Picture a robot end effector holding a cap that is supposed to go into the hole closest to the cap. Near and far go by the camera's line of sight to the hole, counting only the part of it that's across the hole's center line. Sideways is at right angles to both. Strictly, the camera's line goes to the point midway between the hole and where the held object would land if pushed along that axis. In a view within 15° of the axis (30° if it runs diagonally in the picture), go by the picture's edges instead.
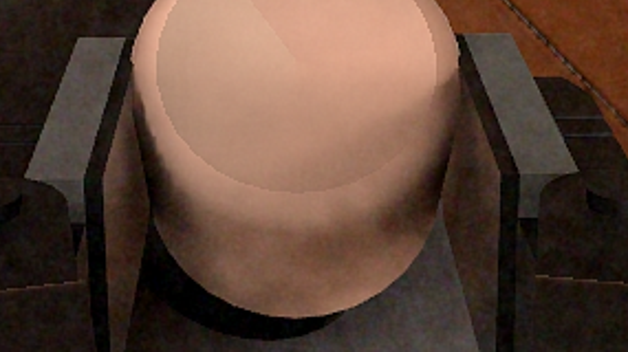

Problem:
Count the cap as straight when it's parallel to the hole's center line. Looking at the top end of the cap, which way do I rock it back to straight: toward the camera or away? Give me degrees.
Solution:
Away from the camera, 18°
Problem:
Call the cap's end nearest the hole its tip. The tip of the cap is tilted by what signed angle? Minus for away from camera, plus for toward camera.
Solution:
-18°
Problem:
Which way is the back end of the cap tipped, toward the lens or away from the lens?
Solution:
Toward the lens
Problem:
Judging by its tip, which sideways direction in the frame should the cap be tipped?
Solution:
Left
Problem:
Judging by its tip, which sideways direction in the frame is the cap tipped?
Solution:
Right
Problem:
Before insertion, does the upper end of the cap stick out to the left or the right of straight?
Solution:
left
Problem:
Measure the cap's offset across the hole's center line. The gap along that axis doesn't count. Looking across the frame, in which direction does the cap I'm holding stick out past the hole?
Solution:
To the right.
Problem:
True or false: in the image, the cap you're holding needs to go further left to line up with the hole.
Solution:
True
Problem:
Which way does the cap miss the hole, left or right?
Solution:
right
